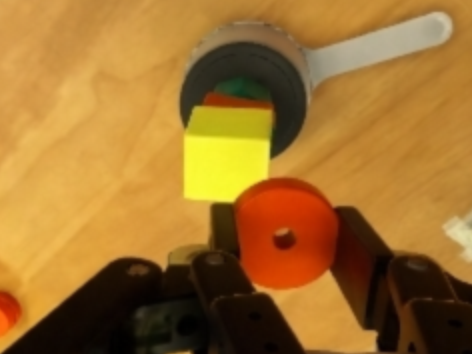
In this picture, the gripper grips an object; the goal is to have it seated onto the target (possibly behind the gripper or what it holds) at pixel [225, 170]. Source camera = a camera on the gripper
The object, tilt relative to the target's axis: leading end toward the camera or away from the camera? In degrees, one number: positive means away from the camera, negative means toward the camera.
2
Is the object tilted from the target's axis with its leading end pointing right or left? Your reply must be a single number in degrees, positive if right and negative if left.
-8
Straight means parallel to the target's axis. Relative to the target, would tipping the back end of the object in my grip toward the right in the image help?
No
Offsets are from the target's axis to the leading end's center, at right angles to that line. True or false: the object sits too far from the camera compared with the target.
True
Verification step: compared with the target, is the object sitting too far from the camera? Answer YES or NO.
YES
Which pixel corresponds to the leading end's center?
x=279, y=226
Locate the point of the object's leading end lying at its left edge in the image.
x=224, y=223
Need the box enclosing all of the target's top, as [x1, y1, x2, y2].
[182, 135, 270, 205]
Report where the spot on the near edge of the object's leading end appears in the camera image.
x=285, y=175
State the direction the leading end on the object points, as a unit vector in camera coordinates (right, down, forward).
[0.04, -0.35, 0.94]
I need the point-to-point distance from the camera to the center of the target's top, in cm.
20.7 cm
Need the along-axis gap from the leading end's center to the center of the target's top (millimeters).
36.7 mm
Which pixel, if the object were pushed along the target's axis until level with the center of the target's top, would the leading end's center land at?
x=278, y=184
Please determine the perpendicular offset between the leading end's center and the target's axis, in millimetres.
21.7 mm
